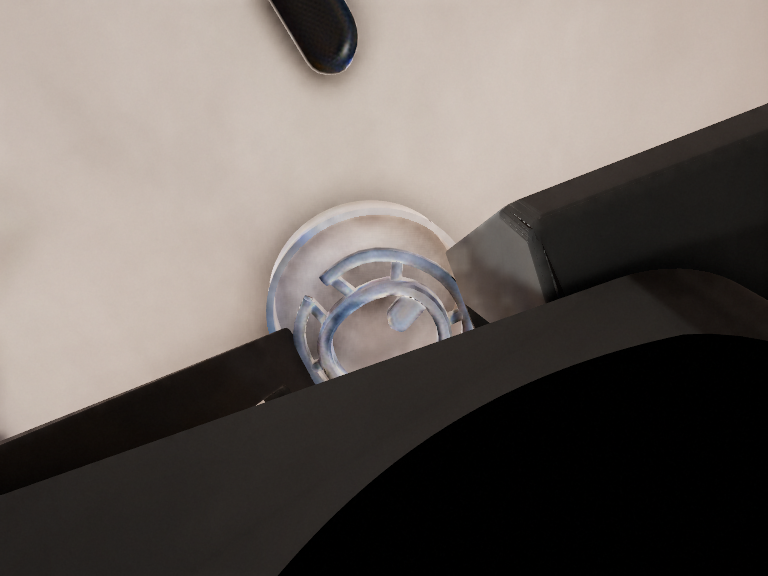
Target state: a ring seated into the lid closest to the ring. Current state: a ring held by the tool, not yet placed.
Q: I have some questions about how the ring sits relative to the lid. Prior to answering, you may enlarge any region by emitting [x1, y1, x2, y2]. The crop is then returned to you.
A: [180, 150, 520, 490]
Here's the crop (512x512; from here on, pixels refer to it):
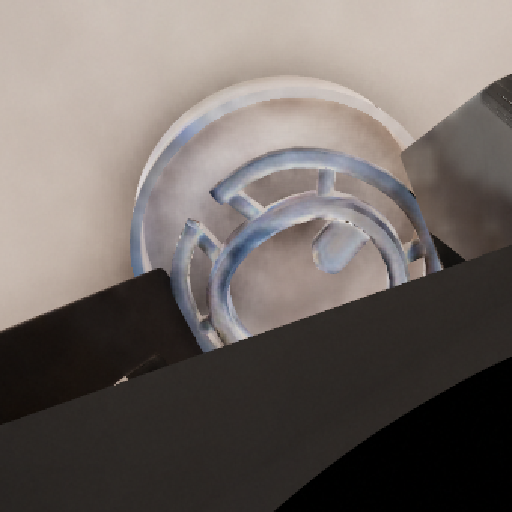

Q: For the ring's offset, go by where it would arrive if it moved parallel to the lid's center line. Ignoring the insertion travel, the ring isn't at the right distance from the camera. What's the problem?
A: It's too far from the camera.
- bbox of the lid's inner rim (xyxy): [140, 98, 432, 368]
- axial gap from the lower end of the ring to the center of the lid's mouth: 7 mm
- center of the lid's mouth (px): (292,242)
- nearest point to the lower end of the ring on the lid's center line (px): (300,264)
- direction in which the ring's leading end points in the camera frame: [-0.01, -0.39, 0.92]

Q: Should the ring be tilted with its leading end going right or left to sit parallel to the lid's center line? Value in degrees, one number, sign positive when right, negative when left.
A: -9.8
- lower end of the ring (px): (303,279)
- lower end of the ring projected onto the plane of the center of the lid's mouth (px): (294,257)
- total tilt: 10.3 deg
